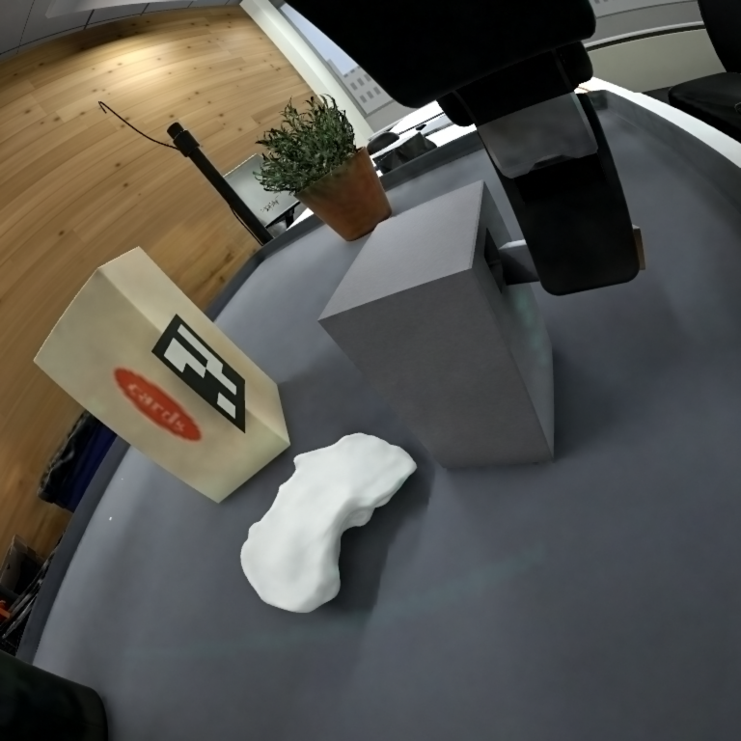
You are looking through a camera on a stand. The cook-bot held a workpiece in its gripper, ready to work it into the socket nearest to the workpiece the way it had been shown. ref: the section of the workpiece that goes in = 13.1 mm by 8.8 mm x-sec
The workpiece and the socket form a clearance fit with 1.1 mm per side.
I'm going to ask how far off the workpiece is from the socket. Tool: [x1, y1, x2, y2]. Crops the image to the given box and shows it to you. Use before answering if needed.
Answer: [420, 160, 650, 390]
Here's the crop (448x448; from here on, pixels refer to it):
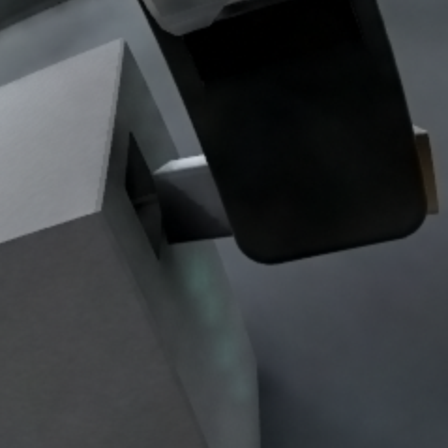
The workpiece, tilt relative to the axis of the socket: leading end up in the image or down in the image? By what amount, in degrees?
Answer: up, 7 degrees
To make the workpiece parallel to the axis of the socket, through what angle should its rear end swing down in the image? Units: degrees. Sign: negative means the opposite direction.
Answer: -7
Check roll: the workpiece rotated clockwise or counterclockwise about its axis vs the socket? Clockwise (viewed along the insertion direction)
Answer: clockwise
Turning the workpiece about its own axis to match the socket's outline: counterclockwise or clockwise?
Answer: counterclockwise
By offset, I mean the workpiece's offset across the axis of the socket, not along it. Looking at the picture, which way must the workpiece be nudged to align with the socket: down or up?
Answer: Up
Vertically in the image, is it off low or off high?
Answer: Low
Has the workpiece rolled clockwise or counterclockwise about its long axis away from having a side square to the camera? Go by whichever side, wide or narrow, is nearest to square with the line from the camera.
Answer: counterclockwise
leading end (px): (170, 200)
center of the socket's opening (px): (144, 193)
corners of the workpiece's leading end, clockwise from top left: (151, 172), (171, 160), (185, 224), (168, 246)
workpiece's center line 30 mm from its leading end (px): (410, 169)
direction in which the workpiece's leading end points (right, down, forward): [-0.81, 0.05, 0.58]
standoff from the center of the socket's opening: 2.7 mm
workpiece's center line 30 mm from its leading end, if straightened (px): (402, 138)
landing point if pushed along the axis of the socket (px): (150, 206)
